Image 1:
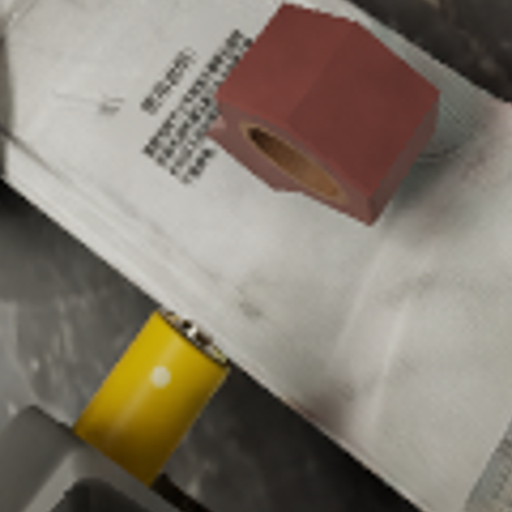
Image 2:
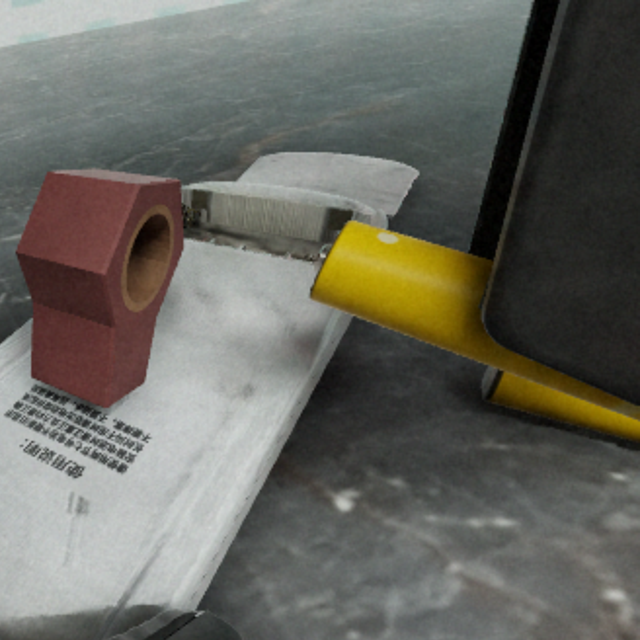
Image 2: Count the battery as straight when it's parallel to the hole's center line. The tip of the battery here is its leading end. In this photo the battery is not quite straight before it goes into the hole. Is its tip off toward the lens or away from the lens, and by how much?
Toward the lens, 4°
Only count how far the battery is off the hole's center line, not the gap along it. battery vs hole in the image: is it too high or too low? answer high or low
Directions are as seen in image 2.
high
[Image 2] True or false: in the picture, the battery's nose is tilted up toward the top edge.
True
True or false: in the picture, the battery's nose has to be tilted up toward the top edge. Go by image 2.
False
